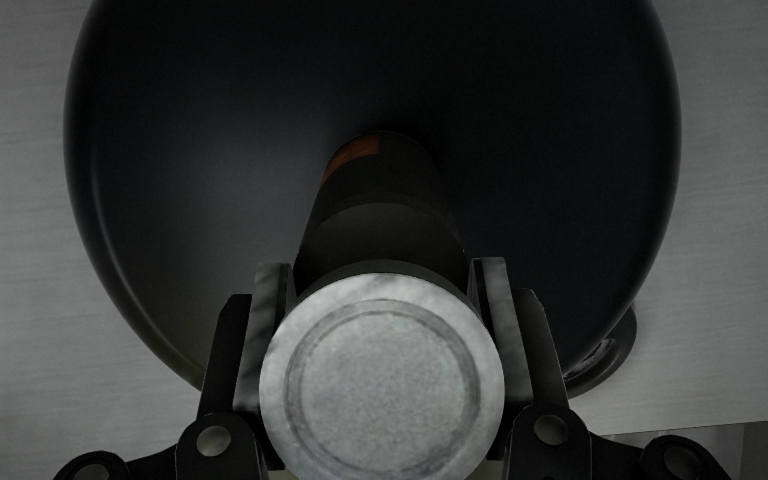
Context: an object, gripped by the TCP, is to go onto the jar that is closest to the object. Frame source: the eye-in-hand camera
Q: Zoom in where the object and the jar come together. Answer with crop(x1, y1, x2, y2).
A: crop(130, 70, 540, 480)
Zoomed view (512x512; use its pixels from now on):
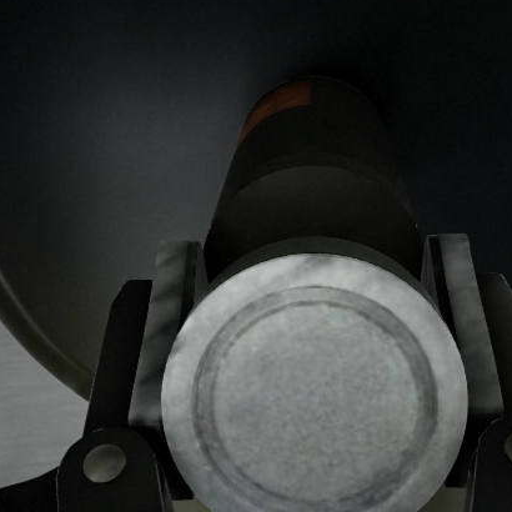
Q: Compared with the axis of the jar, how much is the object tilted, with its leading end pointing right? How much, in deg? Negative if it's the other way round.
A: 0
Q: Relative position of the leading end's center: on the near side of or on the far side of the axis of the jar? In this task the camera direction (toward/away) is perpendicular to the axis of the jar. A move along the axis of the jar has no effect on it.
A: Far side
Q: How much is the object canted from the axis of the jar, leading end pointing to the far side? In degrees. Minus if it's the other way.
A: 12
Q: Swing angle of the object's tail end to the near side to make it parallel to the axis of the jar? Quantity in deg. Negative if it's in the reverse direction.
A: -12
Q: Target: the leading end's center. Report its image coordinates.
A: [315, 373]
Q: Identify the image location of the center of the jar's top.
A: [313, 274]
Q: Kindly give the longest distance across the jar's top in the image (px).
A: 224
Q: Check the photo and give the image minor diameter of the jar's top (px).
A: 206
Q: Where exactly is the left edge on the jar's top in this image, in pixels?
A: [199, 273]
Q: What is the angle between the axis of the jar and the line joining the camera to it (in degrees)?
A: 24
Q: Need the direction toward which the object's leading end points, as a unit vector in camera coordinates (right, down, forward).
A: [0.00, -0.14, 0.99]
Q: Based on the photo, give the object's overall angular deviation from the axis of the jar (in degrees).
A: 12
